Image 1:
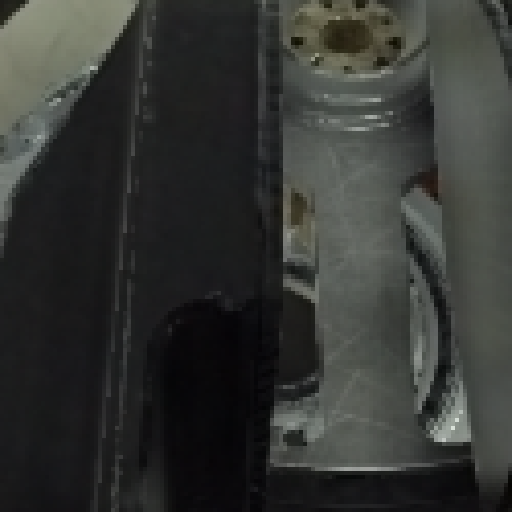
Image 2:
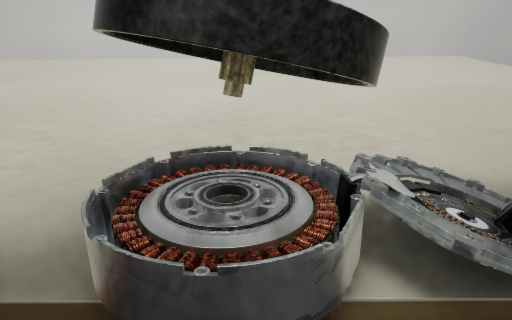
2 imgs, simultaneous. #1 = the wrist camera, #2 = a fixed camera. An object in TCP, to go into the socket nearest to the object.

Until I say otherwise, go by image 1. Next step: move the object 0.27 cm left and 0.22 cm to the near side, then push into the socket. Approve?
Not yet. Tilt the object's top 3.6° right and 14.0° to the near side, pivoting on its leading end. Then make that move, and push it straight in.
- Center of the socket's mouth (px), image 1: (276, 330)
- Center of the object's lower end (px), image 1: (323, 228)
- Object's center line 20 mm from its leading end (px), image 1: (337, 108)
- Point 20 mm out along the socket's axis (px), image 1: (285, 284)
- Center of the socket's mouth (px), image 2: (226, 193)
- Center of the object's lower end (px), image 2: (232, 95)
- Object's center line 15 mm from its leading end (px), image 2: (240, 48)
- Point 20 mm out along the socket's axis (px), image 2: (224, 139)
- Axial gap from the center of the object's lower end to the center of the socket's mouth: 3.50 cm
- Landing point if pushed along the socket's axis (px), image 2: (235, 195)
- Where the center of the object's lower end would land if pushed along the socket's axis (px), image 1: (300, 319)

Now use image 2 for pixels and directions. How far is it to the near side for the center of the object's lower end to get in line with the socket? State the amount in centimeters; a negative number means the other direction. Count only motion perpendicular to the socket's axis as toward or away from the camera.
-0.18

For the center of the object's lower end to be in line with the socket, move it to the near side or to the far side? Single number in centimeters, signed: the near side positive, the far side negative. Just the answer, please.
-0.18
